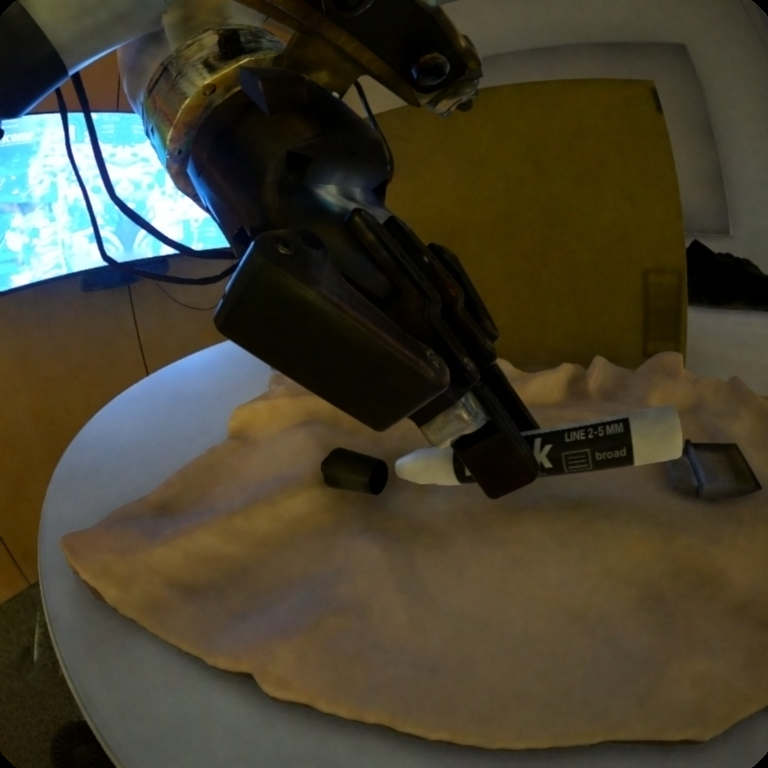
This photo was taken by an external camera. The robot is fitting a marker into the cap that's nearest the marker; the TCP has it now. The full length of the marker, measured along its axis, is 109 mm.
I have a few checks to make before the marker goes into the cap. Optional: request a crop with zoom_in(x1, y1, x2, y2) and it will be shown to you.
zoom_in(340, 390, 470, 520)
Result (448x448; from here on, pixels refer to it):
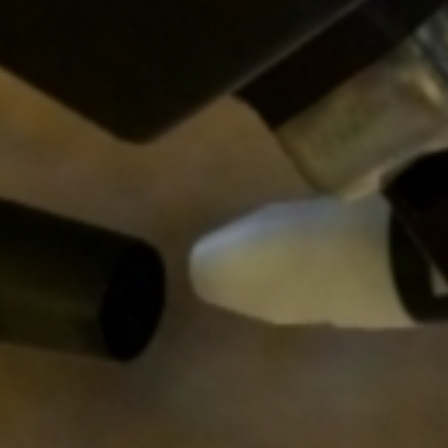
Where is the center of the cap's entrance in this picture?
[134, 302]
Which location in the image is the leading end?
[208, 269]
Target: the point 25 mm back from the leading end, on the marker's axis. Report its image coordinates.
[391, 253]
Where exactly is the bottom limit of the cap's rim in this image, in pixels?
[121, 361]
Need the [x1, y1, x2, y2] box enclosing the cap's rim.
[100, 245, 165, 360]
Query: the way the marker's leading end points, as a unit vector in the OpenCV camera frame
[-0.81, 0.19, 0.56]
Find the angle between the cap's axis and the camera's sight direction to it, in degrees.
60°
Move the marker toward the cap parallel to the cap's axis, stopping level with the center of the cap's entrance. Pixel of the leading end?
[162, 260]
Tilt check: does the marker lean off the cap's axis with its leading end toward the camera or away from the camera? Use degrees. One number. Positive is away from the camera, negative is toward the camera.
8
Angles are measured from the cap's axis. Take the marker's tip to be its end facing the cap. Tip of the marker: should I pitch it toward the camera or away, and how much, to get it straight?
Toward, 8°
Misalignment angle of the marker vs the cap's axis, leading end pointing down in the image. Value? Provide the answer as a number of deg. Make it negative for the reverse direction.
13
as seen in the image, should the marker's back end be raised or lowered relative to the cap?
it should be lowered.
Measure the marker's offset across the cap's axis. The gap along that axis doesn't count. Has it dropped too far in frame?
No
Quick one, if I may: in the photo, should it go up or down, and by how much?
Down, 6 mm
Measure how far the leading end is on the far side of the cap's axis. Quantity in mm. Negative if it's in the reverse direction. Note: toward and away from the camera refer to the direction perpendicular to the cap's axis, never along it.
5
